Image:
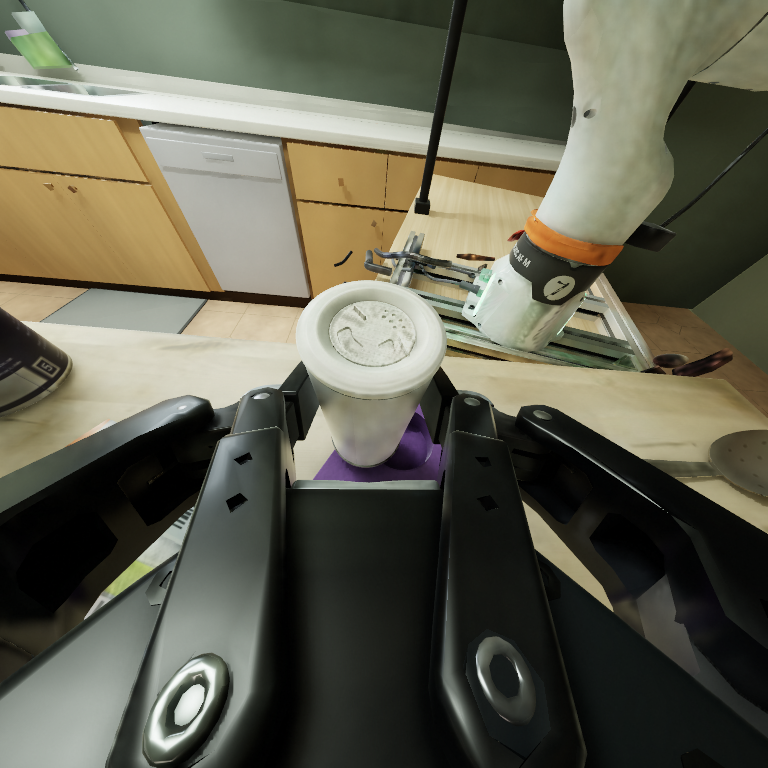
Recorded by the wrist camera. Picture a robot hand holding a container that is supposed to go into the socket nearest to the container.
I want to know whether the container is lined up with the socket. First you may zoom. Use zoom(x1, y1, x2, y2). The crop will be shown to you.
zoom(180, 250, 460, 530)
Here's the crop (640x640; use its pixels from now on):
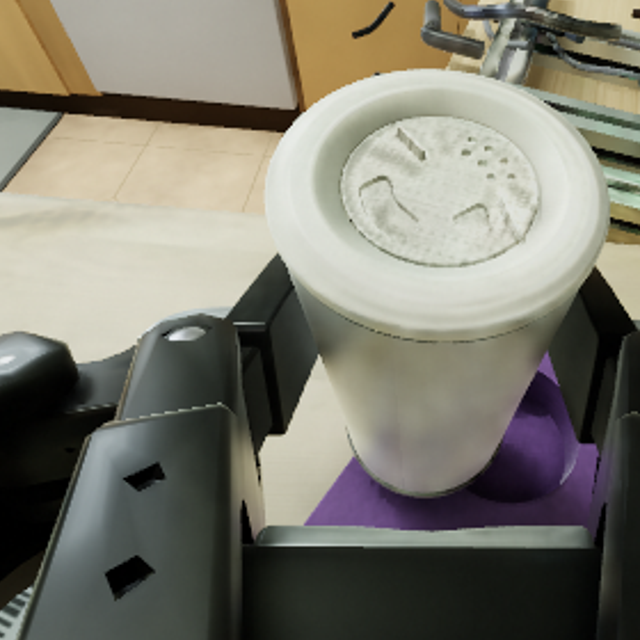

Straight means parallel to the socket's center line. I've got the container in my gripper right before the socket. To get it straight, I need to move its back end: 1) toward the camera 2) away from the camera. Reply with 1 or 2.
2

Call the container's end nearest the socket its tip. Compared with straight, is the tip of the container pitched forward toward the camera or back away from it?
The tip is pitched back away from the camera.

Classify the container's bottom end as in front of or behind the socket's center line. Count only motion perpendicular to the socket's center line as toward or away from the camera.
in front

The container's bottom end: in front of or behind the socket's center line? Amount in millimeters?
in front, 7.7 mm
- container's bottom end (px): (426, 415)
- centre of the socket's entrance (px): (505, 425)
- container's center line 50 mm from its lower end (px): (431, 350)
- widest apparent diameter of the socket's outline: 153 px
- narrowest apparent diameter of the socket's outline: 139 px
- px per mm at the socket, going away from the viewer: 2.7
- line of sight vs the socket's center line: 26°
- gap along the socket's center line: 9.9 mm
